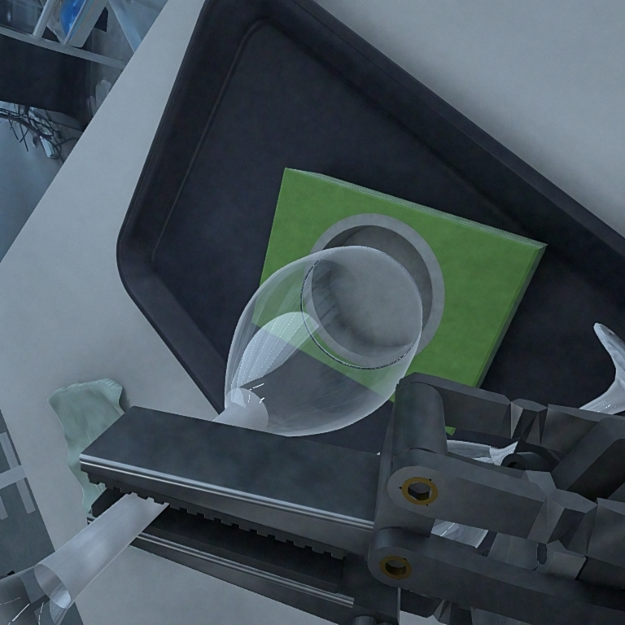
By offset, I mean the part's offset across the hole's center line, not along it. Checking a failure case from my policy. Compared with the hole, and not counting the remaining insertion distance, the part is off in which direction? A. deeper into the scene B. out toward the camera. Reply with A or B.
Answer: B

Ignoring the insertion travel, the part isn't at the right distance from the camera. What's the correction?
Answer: Move it farther from the camera.

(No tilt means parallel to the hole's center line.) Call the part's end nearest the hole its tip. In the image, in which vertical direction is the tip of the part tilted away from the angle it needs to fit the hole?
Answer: Up

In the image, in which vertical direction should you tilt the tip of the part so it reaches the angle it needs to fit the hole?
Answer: Down

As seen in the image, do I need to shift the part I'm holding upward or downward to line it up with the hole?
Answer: upward

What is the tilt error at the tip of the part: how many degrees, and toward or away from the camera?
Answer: 4.3° away from the camera

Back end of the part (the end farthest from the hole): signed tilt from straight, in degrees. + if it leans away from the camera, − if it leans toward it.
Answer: -4.3°
